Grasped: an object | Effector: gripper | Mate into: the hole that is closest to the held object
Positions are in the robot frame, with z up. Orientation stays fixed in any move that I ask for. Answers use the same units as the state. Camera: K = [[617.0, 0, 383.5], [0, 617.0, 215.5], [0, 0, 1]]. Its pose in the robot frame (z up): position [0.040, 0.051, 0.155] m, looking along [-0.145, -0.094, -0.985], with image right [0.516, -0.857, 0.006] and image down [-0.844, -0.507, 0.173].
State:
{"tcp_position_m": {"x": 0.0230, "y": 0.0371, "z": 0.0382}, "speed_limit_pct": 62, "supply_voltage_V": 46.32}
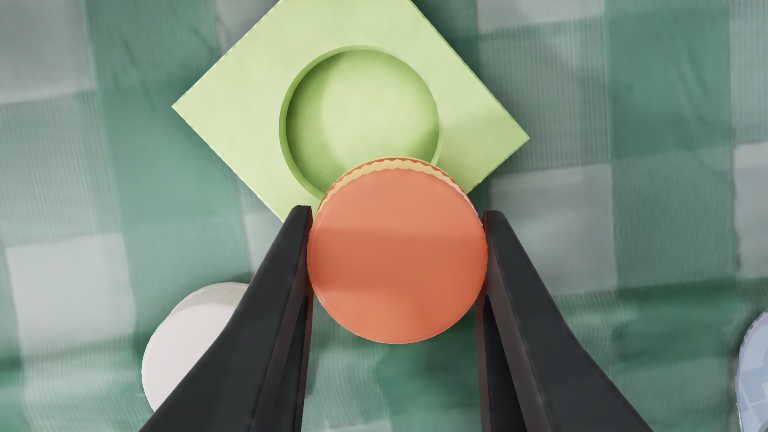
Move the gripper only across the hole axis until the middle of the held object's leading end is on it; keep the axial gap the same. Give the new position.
{"x": 0.0375, "y": 0.0540, "z": 0.0382}
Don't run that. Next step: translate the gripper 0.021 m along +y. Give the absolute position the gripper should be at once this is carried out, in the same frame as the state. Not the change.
{"x": 0.0230, "y": 0.0581, "z": 0.0382}
